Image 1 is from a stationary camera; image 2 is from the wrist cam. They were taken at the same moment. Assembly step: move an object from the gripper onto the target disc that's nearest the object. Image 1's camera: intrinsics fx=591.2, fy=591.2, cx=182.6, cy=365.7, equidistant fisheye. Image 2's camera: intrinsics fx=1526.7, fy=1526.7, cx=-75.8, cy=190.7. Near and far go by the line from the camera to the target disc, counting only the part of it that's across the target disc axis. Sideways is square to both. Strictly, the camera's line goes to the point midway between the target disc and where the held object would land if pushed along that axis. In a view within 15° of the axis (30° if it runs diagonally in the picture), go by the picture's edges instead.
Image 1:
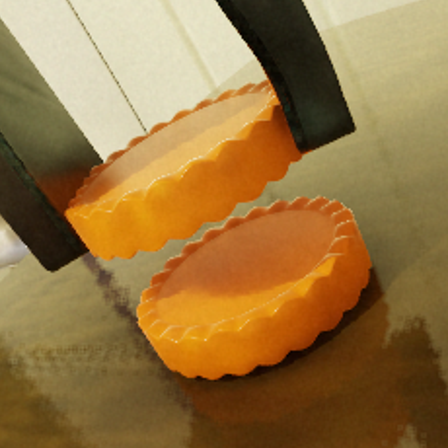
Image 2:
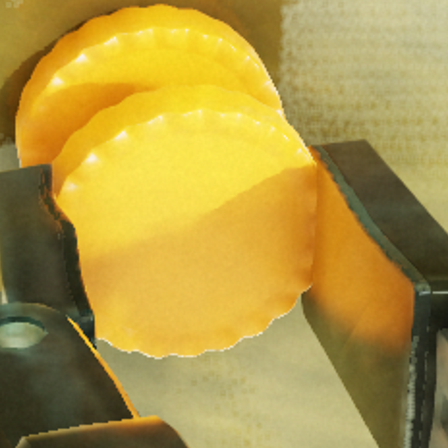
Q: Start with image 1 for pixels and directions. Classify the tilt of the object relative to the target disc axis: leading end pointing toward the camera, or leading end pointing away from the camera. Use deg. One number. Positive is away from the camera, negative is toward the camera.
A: 1
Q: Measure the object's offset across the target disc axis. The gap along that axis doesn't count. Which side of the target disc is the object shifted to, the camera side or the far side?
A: The far side, 1.7 mm.
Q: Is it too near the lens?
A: No
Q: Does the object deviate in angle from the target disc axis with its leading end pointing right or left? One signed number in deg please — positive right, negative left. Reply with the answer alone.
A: 1
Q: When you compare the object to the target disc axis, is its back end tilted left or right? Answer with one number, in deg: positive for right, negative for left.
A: -1
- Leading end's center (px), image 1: x=197, y=185
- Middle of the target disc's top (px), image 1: x=239, y=258
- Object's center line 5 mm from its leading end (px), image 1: x=177, y=152
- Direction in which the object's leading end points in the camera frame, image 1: [0.49, 0.71, 0.51]
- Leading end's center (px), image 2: x=175, y=209
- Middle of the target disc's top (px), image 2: x=153, y=150
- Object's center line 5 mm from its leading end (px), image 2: x=184, y=231
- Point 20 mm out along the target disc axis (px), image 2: x=184, y=240
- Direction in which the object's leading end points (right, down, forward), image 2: [-0.05, -0.49, 0.87]
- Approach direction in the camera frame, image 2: [-0.04, -0.51, 0.86]
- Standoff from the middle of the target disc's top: 11.1 mm
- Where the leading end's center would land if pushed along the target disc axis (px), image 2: x=158, y=160
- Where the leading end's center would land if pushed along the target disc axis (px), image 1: x=235, y=254
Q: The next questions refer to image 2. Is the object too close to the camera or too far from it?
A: Too far
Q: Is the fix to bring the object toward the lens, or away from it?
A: Toward the lens, 1.7 mm.
